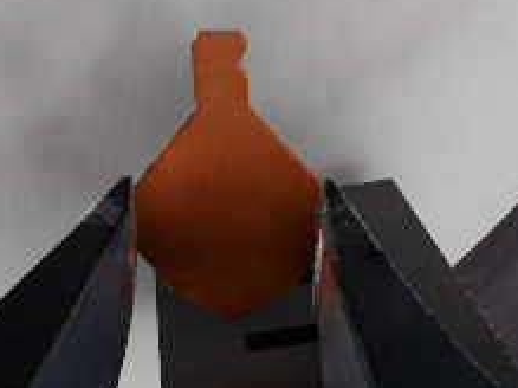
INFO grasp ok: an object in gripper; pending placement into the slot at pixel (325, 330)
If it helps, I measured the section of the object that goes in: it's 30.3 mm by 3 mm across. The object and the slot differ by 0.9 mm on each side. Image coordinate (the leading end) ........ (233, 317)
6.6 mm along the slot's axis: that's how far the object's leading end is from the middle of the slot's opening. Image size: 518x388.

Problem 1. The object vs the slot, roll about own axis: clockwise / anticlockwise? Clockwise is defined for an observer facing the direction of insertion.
clockwise
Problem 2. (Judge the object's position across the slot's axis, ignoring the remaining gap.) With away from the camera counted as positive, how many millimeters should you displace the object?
2.3 mm
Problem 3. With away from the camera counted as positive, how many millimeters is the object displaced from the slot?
-2.3 mm
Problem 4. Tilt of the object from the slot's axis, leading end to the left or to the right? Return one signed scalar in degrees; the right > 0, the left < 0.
-1
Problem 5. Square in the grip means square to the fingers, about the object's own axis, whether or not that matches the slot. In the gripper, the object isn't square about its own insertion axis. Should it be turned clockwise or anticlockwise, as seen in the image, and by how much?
clockwise, 2°
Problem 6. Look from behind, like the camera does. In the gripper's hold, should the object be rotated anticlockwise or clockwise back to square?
It should be rotated clockwise by 2 degrees.
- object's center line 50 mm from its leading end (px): (220, 80)
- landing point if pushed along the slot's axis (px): (235, 340)
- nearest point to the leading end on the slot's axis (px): (326, 307)
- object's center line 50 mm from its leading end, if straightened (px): (217, 79)
